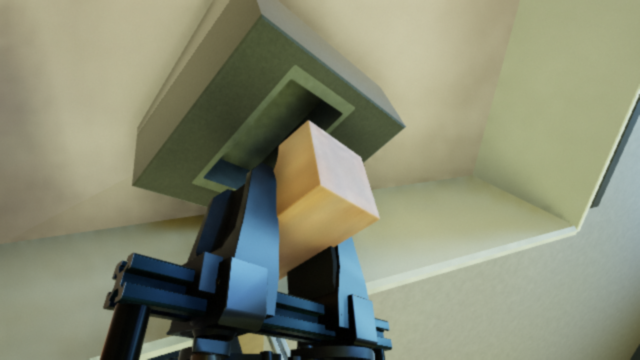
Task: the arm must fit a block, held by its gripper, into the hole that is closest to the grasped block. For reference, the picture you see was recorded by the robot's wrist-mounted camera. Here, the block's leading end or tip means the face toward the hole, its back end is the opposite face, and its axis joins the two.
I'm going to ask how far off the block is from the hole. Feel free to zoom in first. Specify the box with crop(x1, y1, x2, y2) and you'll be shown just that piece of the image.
crop(180, 0, 470, 290)
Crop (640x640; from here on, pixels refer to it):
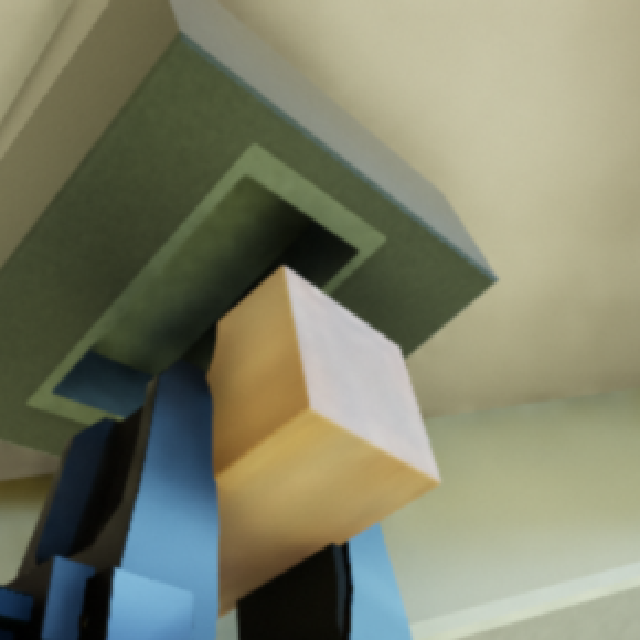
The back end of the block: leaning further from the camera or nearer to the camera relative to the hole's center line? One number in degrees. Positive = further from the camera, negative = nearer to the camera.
-1.6
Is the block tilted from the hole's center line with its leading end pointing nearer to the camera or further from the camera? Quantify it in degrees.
further, 1.6°
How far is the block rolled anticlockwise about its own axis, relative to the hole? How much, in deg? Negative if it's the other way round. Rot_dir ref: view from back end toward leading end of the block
-1.6
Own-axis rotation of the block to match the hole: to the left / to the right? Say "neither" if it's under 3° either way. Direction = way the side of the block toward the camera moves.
neither
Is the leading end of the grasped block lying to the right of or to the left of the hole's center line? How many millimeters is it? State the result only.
right, 0.2 mm
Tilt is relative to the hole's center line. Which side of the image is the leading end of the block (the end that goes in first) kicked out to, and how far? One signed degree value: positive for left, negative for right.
-7.2°
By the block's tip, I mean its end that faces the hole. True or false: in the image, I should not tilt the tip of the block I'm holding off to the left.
False
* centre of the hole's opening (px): [202, 323]
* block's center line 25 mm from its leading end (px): [234, 522]
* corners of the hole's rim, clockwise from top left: [244, 173], [360, 251], [170, 434], [50, 392]
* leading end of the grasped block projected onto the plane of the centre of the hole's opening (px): [203, 322]
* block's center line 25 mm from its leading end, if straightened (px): [254, 520]
